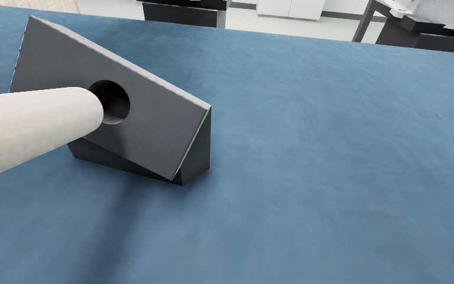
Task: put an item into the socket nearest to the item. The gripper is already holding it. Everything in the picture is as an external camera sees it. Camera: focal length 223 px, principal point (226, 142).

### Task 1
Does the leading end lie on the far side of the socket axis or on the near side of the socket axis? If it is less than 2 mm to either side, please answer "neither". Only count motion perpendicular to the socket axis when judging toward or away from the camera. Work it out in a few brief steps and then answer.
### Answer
Leading end at (84, 109), socket at (108, 102)
Gap along the axis ≈ 9.0 mm
Pushed straight in, it lands at (100, 106)
Its miss has a component of 8.3 px to the far side
Scale that way ≈ 2.66 px/mm
Offset = 8.3 / 2.66 = 3.1 mm
Final answer: far side
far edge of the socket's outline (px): (87, 106)
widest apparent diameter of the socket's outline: 47 px
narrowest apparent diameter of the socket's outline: 41 px
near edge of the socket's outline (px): (129, 99)
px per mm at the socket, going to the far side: 2.7
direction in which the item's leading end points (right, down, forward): [0.04, -0.29, 0.96]
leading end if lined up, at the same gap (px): (93, 105)
